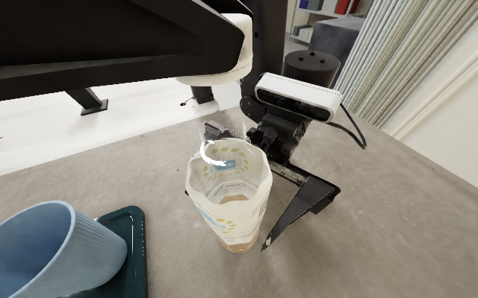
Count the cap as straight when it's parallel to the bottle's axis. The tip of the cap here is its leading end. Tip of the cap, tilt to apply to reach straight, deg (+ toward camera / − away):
-3°
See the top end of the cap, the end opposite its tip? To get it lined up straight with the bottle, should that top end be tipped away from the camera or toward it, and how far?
Toward the camera, 3 degrees.
